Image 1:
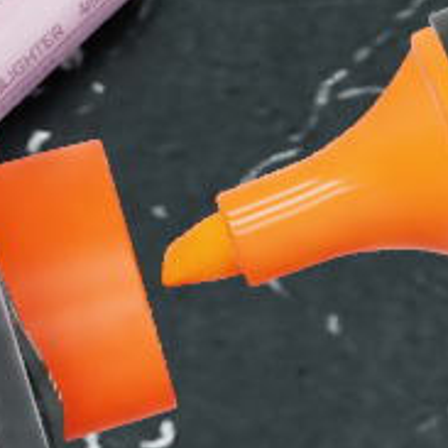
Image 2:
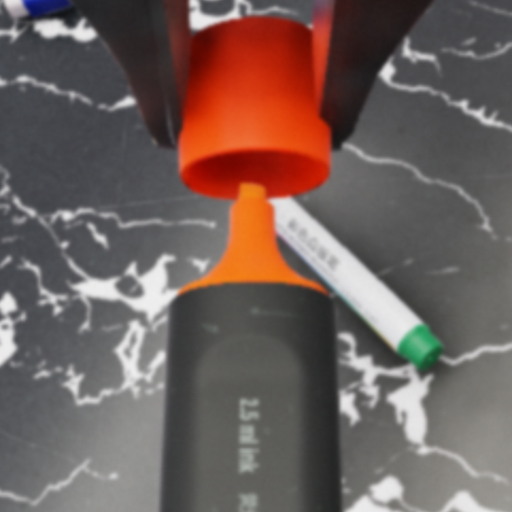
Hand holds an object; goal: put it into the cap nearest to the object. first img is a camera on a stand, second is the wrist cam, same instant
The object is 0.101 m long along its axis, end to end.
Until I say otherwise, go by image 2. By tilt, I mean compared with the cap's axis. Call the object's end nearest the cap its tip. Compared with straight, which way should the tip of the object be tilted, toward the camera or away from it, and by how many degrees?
Toward the camera, 7°

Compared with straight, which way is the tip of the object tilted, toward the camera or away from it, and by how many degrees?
Away from the camera, 7°

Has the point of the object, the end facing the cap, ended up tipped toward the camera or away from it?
Away from it
